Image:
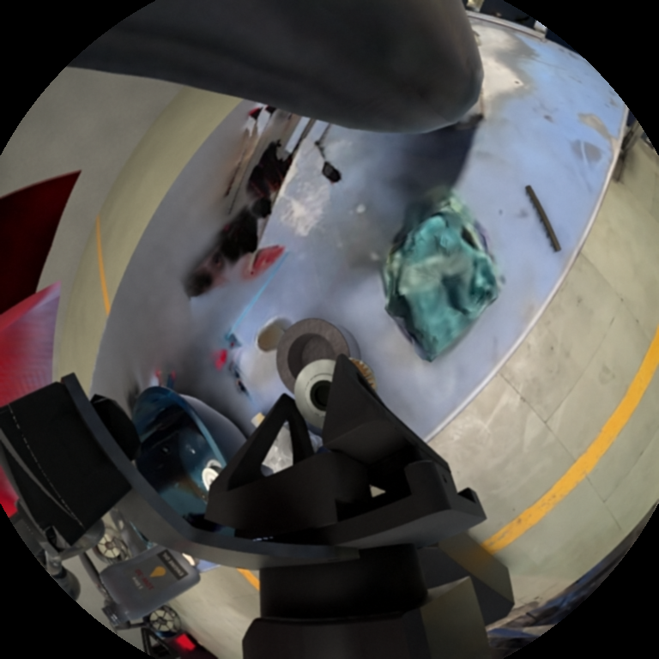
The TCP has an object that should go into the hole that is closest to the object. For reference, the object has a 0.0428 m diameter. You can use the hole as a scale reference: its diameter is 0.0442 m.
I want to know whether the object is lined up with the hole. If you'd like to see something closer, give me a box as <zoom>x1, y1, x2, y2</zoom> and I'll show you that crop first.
<zoom>230, 280, 430, 480</zoom>
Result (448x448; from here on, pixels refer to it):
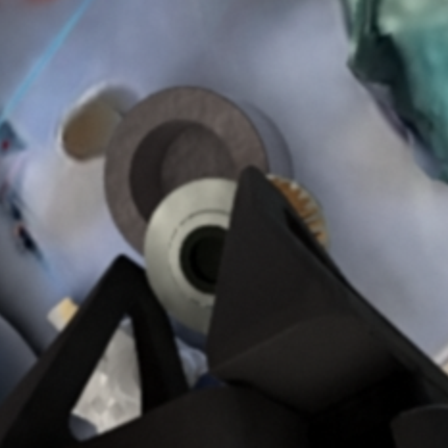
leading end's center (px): x=268, y=237
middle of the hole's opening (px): x=179, y=179
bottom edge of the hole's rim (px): x=190, y=238
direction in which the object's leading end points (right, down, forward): [0.38, 0.08, 0.92]
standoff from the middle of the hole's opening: 2 mm
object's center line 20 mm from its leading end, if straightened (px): x=248, y=245
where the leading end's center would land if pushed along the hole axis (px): x=270, y=236

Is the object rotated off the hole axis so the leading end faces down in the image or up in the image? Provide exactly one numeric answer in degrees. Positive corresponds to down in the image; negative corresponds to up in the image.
0

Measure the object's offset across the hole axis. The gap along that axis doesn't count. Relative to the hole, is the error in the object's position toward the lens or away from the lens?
Toward the lens

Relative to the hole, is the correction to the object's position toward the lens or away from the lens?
Away from the lens
